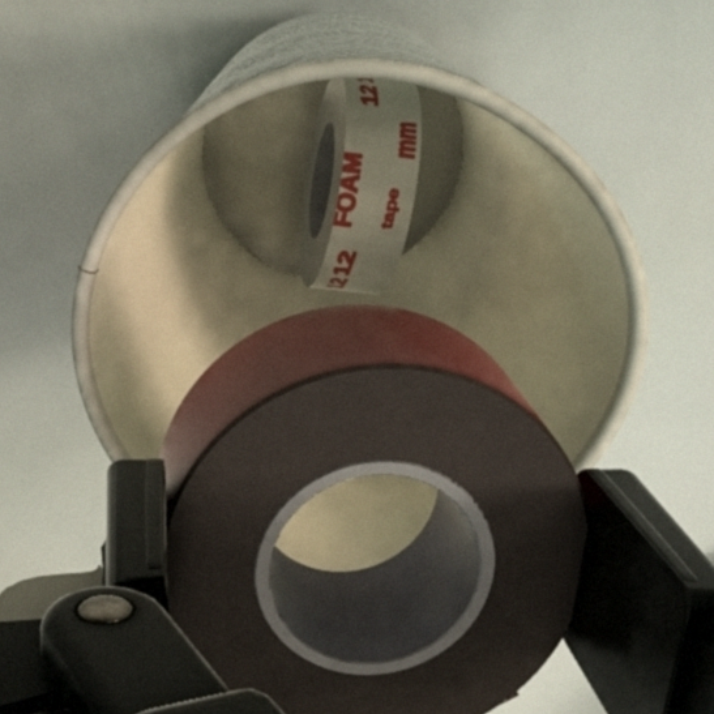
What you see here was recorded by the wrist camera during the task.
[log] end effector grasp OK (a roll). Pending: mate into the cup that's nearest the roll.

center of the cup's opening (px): (352, 350)
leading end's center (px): (347, 490)
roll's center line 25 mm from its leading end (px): (375, 571)
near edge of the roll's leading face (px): (328, 305)
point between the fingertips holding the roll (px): (362, 521)
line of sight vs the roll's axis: 25°
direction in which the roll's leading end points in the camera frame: [0.00, -0.43, 0.90]
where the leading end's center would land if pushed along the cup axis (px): (339, 399)
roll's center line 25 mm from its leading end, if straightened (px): (354, 582)

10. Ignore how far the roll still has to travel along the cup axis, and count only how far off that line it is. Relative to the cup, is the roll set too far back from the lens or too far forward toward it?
Too far back from the lens, 8.1 mm.

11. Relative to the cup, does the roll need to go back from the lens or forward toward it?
Forward toward the lens, 8.1 mm.

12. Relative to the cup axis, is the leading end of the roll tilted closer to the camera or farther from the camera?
farther

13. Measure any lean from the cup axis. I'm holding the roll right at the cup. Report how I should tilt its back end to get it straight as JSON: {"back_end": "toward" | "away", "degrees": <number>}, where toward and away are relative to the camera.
{"back_end": "away", "degrees": 3}

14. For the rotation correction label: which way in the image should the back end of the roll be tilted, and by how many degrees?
Left, 6°

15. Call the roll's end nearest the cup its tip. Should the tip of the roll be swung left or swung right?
It should be swung right.

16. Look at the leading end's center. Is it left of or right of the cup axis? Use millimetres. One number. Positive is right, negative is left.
-2.7

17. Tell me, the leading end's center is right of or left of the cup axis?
left
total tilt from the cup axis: 7°
